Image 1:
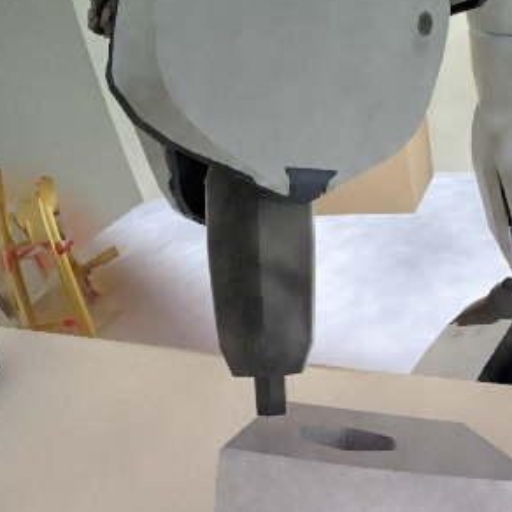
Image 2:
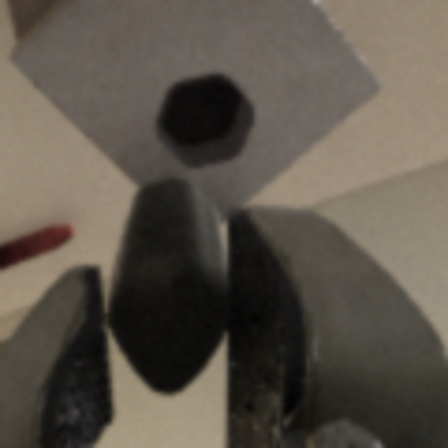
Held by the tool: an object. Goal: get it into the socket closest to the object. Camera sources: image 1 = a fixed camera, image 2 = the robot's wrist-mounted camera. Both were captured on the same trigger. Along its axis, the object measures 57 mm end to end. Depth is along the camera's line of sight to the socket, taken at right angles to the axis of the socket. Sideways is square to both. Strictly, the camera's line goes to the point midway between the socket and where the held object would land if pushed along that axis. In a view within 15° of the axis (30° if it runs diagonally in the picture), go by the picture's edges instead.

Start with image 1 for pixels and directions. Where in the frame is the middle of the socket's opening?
(347, 437)
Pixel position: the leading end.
(272, 413)
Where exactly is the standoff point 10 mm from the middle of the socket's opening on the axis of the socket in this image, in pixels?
(354, 383)
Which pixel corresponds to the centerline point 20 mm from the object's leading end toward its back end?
(265, 295)
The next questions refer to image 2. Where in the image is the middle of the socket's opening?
(205, 121)
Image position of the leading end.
(171, 188)
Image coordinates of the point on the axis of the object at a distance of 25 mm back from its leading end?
(170, 259)
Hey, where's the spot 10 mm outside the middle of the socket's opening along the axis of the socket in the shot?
(212, 135)
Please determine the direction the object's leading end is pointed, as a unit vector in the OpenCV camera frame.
[0.01, -0.62, 0.78]
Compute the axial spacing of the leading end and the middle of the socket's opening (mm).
3 mm
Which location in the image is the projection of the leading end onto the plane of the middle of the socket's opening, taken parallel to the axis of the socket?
(169, 182)
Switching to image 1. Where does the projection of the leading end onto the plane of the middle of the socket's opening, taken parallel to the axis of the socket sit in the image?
(270, 432)
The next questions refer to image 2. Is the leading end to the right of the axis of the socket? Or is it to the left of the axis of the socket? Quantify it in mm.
left, 11 mm
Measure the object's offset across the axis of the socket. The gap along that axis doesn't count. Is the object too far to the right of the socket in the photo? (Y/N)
N
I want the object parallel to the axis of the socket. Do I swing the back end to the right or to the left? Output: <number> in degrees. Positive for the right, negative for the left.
+8
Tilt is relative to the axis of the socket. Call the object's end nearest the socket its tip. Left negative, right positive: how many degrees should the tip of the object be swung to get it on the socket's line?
-8°
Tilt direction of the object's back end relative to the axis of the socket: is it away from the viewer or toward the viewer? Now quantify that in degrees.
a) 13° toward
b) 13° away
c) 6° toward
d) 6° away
d
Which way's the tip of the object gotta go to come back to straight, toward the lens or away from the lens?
Away
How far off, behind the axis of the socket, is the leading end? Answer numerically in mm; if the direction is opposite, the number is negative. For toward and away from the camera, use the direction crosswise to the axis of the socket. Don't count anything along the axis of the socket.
+9
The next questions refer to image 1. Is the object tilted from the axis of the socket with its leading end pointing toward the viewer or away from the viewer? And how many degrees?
away, 2°
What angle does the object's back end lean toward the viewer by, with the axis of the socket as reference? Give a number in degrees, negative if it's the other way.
+2
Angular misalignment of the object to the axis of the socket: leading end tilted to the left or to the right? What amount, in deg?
right, 10°
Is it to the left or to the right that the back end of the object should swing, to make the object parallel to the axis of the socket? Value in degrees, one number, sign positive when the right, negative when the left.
+10
